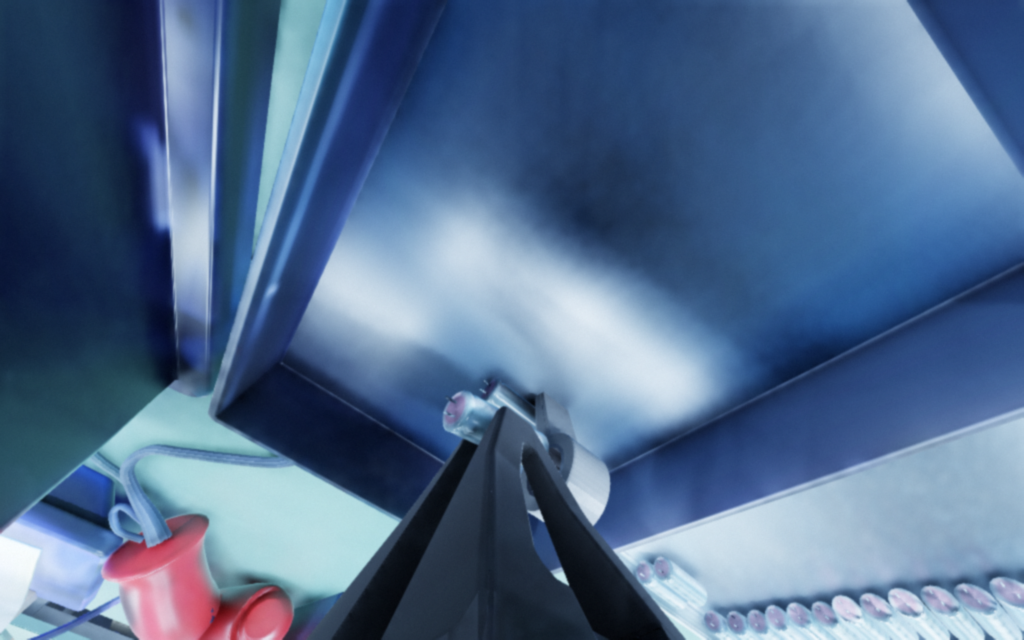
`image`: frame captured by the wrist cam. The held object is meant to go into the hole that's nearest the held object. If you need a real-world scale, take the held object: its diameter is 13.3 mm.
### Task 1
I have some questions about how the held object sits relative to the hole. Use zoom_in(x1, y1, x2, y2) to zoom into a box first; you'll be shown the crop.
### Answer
zoom_in(380, 350, 580, 550)
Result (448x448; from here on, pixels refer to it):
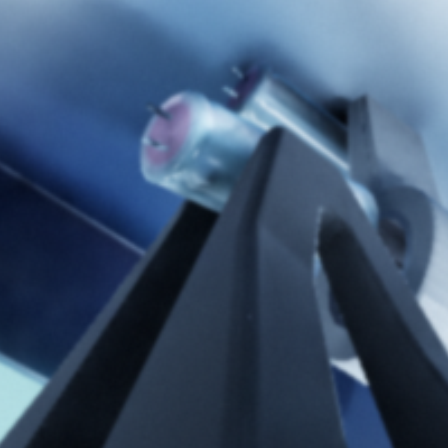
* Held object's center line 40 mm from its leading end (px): (170, 134)

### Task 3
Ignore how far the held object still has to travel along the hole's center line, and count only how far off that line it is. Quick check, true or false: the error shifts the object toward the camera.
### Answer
False

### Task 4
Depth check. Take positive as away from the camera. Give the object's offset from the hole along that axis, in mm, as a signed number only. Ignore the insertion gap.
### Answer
+6.9

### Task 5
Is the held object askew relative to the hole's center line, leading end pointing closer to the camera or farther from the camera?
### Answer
Farther

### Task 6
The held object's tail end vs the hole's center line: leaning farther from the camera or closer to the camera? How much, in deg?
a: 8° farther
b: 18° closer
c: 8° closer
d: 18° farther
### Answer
b
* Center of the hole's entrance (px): (369, 266)
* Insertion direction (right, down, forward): [0.75, 0.62, 0.23]
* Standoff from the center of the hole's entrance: 2.8 mm
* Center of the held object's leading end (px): (349, 226)
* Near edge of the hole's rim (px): (394, 285)
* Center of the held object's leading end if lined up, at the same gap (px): (356, 257)
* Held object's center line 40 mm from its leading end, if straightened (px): (160, 92)
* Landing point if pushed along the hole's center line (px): (361, 234)

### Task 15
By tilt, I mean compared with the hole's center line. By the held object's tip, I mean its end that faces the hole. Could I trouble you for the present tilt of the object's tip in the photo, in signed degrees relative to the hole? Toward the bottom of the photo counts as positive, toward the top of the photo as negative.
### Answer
-6°
